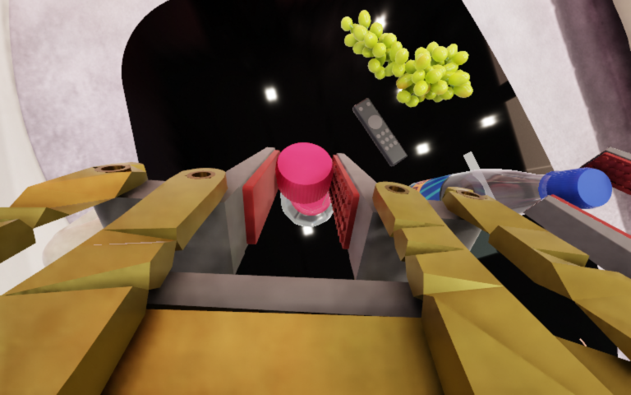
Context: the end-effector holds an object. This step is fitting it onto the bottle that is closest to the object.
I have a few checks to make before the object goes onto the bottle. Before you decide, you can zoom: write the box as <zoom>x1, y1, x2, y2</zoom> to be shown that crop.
<zoom>260, 140, 360, 240</zoom>
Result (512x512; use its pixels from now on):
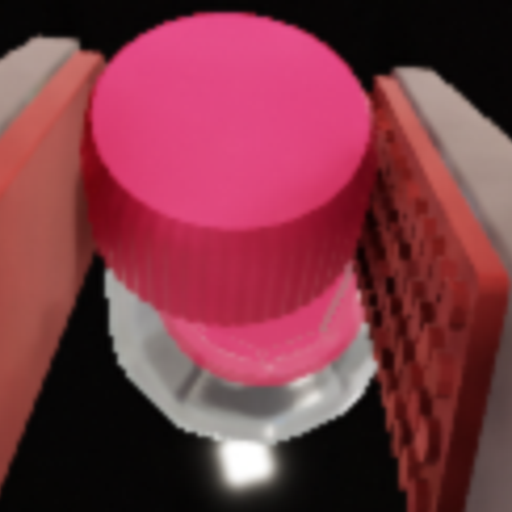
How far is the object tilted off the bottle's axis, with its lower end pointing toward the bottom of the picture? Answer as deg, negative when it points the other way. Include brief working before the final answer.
Lower end at (227, 207)
10 mm back along its center line: (229, 152)
If it were straight, that would be at (226, 193)
The difference has a component of 43.3 px toward the top of the picture
At about 9.68 px/mm, that's 43.3 / 9.68 = 4.5 mm
Its top leans asin(4.5 / 10) = 27° that way, so its lower end points toward the bottom of the picture
Answer: 27
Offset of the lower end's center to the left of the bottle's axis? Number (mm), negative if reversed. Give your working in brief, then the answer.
Lower end at (227, 207), bottle at (268, 264)
Gap along the axis ≈ 13.6 mm
Pushed straight on, it lands at (227, 223)
Its miss has a component of 40.7 px left
Scale that way ≈ 7.92 px/mm
Offset = 40.7 / 7.92 = 5.1 mm
Answer: 5.1
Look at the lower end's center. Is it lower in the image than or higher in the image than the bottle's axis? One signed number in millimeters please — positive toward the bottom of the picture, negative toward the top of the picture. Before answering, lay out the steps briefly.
Lower end at (227, 207), bottle at (268, 264)
Gap along the axis ≈ 13.6 mm
Pushed straight on, it lands at (227, 223)
Its miss has a component of 41.1 px toward the top of the picture
Scale that way ≈ 7.88 px/mm
Offset = 41.1 / 7.88 = 5.2 mm
Answer: -5.2
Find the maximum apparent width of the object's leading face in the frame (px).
271
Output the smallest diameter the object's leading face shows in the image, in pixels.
223
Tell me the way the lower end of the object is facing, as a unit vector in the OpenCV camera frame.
[-0.08, 0.50, 0.86]
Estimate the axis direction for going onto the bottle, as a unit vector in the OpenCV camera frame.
[-0.06, 0.05, 1.00]
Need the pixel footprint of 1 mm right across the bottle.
7.9
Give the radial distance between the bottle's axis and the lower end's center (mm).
7.3
